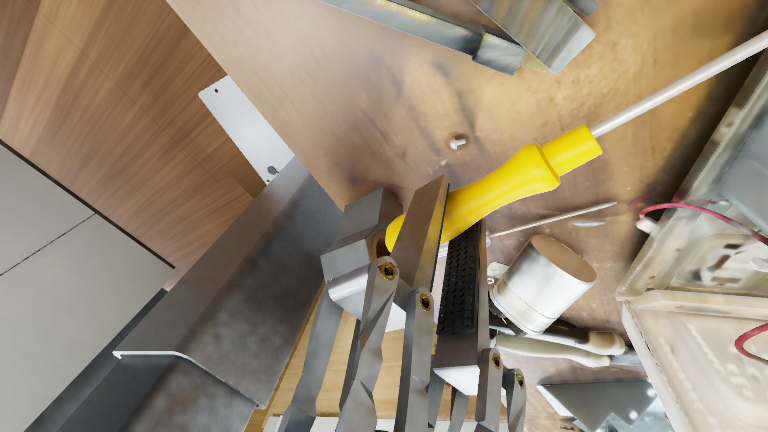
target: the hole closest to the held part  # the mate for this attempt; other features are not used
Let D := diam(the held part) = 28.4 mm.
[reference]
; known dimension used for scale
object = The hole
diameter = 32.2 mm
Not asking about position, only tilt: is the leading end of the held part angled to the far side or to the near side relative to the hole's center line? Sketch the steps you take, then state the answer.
If it were straight, the held part would be seen about 59° from end-on
It's seen about 53° from end-on
Its tail end leans 59 - 53 = 6° to the near side, so its leading end points to the far side
=> far side

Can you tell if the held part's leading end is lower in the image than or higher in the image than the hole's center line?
higher

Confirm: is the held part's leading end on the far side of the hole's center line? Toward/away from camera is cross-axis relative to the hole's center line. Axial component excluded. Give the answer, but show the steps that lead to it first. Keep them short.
Leading end at (392, 244), hole at (390, 257)
Gap along the axis ≈ 10.3 mm
Pushed straight in, it lands at (380, 249)
Its miss has a component of 6.3 px to the near side
Scale that way ≈ 0.77 px/mm
Offset = 6.3 / 0.77 = 8.2 mm
=> no
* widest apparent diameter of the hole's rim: 46 px
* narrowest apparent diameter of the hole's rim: 24 px
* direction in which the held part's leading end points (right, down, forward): [-0.69, 0.44, 0.58]
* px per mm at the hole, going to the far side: 0.7
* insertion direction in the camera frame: [-0.80, 0.33, 0.50]
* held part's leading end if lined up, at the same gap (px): (402, 253)
